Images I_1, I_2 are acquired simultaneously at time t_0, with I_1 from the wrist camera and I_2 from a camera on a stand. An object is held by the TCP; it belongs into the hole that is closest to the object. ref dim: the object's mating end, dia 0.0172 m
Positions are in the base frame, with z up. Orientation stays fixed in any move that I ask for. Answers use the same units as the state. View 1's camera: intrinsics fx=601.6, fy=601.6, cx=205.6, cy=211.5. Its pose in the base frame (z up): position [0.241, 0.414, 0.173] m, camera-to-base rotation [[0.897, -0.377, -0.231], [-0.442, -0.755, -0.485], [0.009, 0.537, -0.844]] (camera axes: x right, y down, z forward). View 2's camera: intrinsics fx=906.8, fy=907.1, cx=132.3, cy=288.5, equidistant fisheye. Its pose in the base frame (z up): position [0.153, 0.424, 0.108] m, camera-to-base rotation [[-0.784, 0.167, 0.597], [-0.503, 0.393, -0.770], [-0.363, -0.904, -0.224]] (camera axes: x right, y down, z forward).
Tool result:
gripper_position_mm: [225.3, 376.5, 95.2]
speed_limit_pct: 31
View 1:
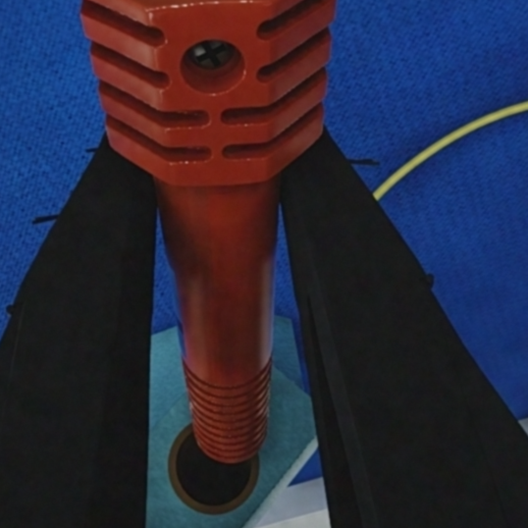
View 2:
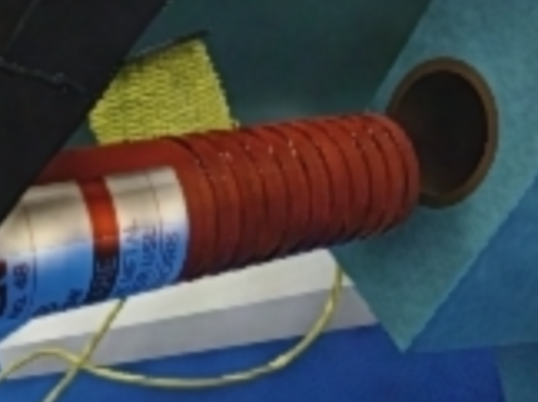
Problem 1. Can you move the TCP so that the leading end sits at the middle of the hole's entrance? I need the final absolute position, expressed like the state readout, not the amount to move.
[217.2, 368.9, 97.2]
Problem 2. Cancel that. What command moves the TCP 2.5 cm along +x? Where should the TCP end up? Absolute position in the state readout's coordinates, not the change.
[250.3, 376.5, 95.2]
